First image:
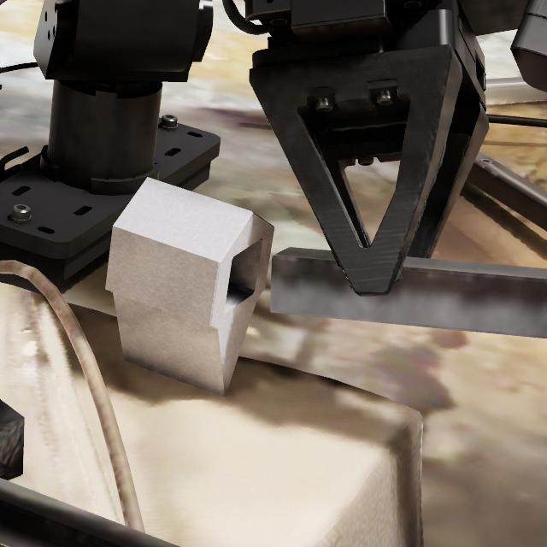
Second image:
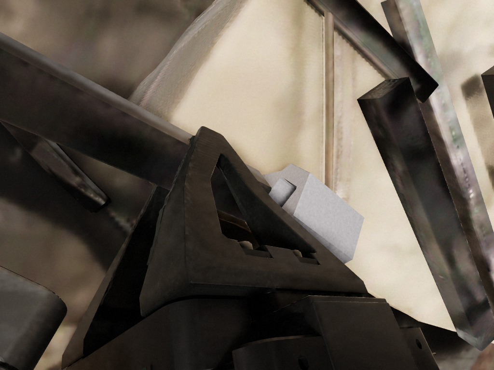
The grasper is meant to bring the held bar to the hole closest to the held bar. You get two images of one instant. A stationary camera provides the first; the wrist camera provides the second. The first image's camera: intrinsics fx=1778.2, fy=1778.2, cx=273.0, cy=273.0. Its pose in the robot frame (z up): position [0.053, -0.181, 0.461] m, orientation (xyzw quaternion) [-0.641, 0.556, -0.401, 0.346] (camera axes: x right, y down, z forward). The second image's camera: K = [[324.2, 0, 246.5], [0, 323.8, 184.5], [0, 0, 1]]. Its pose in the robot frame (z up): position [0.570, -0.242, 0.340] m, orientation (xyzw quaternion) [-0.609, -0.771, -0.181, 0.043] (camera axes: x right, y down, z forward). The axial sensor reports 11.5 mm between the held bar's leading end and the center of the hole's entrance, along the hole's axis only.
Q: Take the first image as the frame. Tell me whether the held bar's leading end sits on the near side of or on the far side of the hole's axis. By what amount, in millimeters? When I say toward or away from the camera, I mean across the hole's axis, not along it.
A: far side, 4.3 mm

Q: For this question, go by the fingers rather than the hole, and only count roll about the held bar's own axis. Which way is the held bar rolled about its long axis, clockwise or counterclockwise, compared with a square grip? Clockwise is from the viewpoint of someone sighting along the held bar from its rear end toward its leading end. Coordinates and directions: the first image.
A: counterclockwise

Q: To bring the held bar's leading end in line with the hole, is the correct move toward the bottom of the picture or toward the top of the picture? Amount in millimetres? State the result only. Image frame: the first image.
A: down, 3.0 mm

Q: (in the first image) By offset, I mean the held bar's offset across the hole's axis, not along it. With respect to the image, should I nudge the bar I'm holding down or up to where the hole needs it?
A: down

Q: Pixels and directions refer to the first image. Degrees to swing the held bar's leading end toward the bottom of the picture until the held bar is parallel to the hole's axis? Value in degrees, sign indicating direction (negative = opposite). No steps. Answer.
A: -13

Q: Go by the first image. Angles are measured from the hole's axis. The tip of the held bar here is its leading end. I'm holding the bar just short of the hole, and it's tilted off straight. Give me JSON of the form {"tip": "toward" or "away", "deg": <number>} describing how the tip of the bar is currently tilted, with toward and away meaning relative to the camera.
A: {"tip": "toward", "deg": 3}

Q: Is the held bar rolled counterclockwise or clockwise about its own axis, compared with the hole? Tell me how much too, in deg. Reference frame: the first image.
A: clockwise, 10°
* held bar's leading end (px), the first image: [280, 279]
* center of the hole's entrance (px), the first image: [243, 275]
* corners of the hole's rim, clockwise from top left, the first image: [232, 257], [263, 237], [254, 293], [223, 314]
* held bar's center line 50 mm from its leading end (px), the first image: [422, 292]
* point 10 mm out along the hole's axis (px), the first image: [269, 284]
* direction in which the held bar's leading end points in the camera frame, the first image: [-0.95, -0.08, 0.30]
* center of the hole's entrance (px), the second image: [275, 199]
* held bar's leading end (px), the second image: [252, 195]
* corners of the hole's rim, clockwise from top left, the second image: [281, 176], [297, 187], [268, 225], [255, 210]
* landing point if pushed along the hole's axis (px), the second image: [269, 207]
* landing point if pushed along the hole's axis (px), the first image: [250, 269]
